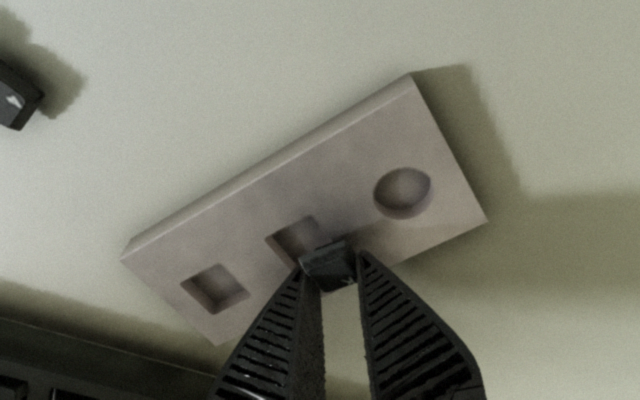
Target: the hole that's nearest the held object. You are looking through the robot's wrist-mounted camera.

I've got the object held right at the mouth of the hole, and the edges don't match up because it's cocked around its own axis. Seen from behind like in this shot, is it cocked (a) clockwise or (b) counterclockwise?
a
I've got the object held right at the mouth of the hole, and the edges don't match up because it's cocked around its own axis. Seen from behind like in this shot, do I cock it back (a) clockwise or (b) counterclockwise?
b
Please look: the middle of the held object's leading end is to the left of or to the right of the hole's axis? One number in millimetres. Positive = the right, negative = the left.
10.8
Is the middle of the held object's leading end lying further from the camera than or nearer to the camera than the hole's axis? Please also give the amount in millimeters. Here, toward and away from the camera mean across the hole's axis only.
0.4 mm further
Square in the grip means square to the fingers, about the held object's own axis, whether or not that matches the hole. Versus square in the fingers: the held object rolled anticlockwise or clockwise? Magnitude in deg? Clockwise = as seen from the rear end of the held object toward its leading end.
9.3 degrees anticlockwise
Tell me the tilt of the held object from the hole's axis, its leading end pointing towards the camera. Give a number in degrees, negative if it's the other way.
8.0
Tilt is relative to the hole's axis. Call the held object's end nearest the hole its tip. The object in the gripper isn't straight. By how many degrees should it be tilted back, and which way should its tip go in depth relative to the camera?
8.0°, tip away from the camera
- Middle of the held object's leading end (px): (333,253)
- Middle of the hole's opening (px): (302,245)
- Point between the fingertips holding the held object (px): (336,260)
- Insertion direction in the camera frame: [0.01, -0.53, 0.85]
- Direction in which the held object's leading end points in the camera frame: [0.01, -0.64, 0.77]
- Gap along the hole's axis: 3.1 mm
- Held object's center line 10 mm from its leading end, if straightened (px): (334,272)
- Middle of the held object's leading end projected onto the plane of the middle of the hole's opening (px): (333,247)
